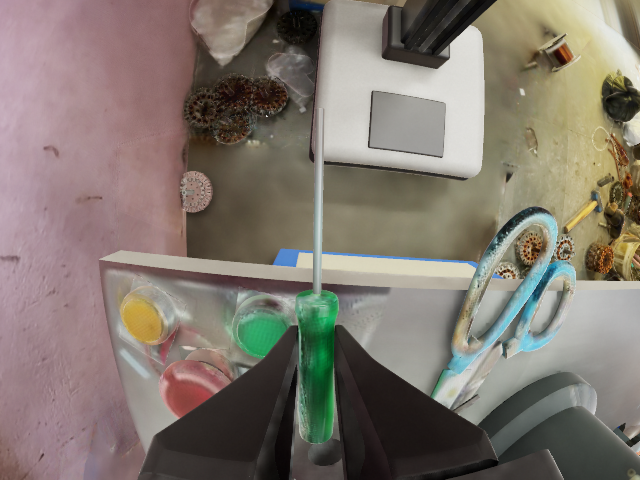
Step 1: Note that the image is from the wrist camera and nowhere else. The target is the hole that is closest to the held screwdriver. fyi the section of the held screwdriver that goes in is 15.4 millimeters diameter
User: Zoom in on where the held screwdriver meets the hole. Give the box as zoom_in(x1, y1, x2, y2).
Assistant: zoom_in(210, 330, 360, 480)
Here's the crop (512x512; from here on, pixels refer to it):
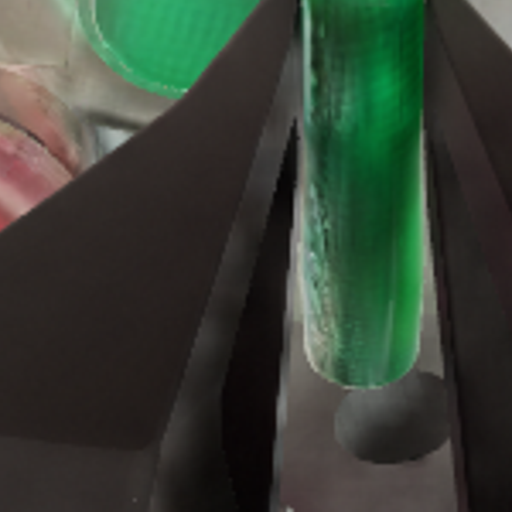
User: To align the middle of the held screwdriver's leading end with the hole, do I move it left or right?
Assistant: Right
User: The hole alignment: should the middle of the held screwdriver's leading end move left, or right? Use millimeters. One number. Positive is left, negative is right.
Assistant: -2.3
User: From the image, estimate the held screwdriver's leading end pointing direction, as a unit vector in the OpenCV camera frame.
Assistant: [-0.01, 0.98, 0.19]
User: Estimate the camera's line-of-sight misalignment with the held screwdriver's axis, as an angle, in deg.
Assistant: 41.5°
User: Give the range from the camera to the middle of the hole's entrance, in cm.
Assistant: 15.9 cm
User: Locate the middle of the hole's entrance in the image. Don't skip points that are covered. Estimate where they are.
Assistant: (397, 415)
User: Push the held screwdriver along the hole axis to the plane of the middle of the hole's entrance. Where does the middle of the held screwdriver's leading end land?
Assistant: (381, 417)
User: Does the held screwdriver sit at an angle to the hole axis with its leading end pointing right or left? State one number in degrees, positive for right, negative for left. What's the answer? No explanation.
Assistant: -12.6
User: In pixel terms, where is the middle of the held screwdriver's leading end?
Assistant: (362, 366)
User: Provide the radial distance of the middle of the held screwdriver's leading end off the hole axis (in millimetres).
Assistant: 2.4 mm
